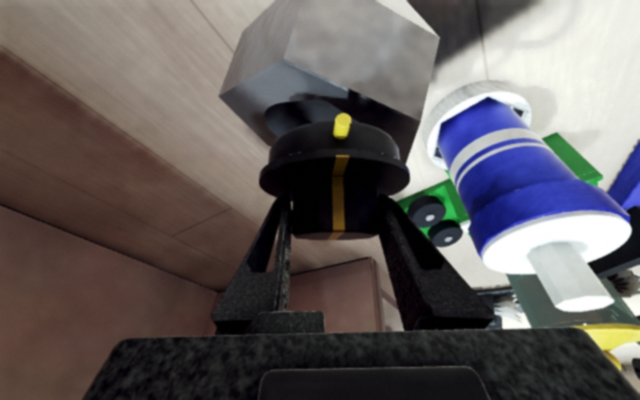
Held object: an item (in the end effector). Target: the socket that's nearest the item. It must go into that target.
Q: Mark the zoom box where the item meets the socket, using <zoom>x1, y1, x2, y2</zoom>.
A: <zoom>250, 0, 630, 380</zoom>
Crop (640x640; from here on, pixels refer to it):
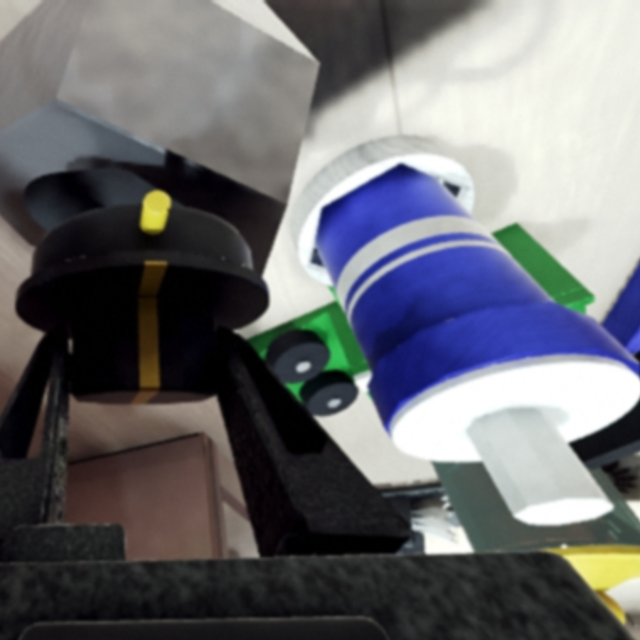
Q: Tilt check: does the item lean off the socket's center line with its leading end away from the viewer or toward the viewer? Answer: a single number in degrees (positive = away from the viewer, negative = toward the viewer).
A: 7
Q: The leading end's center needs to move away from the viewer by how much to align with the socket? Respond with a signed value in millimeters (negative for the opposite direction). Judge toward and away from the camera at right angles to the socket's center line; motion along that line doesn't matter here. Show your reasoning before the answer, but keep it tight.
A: Leading end at x=139, y=260, socket at x=118, y=231
Gap along the axis ≈ 19.2 mm
Pushed straight in, it lands at x=154, y=207
Its miss has a component of 32.7 px toward the viewer
Scale that way ≈ 1.17 px/mm
Offset = 32.7 / 1.17 = 27.9 mm
Final answer: 27.9
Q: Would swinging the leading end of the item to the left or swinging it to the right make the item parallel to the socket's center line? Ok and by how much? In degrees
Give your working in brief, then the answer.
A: Leading end at x=139, y=260
30 mm back along its center line: x=141, y=347
If it were straight, that would be at x=115, y=346
The difference has a component of 24.5 px to the right
At about 3.14 px/mm, that's 24.5 / 3.14 = 7.8 mm
Its tail end leans asin(7.8 / 30) = 15° that way, so its leading end points to the left
Final answer: right, 15°
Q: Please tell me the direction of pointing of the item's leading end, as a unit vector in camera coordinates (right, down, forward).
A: [0.00, -0.97, 0.25]
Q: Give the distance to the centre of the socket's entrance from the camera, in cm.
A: 16.7 cm
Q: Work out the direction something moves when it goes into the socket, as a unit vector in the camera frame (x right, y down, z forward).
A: [0.27, -0.95, 0.15]
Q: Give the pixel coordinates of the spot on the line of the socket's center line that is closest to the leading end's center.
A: x=105, y=275
